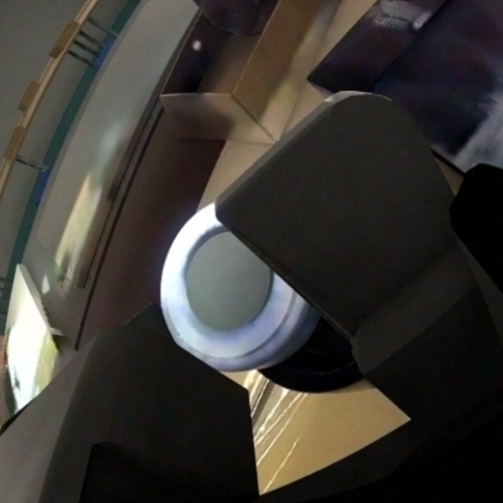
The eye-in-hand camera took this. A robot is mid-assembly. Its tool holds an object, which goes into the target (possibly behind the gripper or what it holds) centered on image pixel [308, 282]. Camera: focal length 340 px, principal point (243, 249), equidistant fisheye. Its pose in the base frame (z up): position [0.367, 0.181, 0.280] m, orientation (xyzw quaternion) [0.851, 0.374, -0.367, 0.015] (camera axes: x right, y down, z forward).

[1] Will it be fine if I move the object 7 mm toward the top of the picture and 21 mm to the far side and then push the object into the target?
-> No. That move goes the wrong way. Tilt the object's back end 10 deg to the far side, pivoting on its leading end. Shift the object 7 mm toward the top of the picture and 21 mm to the near side. Then slide it straight in.
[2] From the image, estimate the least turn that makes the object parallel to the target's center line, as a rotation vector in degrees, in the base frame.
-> [6, -8, 0]
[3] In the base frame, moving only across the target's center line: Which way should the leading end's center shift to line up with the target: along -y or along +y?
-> +y
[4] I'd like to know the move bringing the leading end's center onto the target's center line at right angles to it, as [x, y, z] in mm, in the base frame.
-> [13.7, 17.3, 0.0]
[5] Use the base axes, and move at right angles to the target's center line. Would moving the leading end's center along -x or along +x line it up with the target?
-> +x
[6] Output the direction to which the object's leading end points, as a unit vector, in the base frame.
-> [-0.13, -0.10, -0.99]
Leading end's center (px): (246, 286)
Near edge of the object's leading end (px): (322, 310)
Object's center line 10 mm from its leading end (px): (231, 282)
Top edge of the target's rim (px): (332, 196)
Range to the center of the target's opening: 11.5 cm
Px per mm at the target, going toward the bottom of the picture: 3.0
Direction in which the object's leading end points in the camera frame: [0.51, 0.23, 0.83]
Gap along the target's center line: 6 mm
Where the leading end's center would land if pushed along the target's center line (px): (256, 288)
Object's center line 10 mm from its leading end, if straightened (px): (228, 281)
